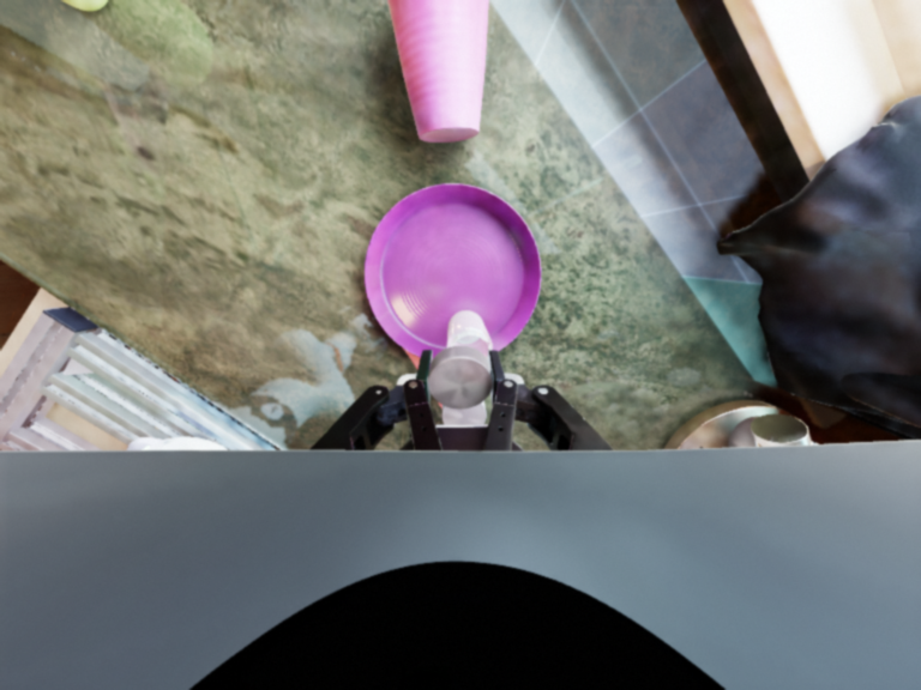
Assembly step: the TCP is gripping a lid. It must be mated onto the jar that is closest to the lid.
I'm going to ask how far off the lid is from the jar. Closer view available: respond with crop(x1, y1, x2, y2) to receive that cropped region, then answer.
crop(400, 310, 530, 440)
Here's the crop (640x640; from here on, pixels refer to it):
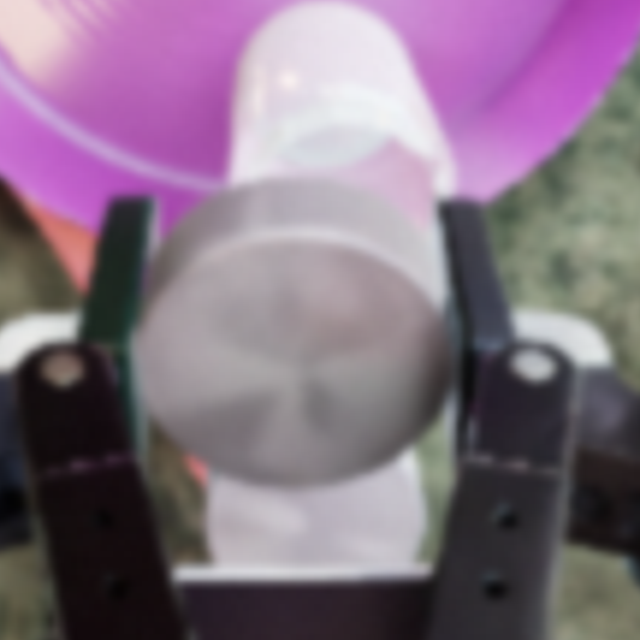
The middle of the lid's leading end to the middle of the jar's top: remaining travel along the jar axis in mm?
Hard to tell at this size: roughly 39 to 64 mm. A closer look would help.
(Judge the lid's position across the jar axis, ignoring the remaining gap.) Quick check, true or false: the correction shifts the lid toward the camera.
False
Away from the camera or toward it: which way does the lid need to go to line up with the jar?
away
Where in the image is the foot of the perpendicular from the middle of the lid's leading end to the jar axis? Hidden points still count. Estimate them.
(367, 333)
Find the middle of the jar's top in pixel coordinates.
(346, 215)
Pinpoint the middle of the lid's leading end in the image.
(294, 304)
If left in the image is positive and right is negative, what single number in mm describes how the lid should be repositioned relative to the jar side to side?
-9.8 mm
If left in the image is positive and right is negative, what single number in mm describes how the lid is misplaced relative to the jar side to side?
+9.8 mm
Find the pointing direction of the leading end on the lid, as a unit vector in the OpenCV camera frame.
[-0.01, -0.49, 0.87]
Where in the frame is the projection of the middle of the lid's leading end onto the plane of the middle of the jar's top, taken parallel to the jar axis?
(287, 192)
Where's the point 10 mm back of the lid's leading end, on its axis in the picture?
(294, 347)
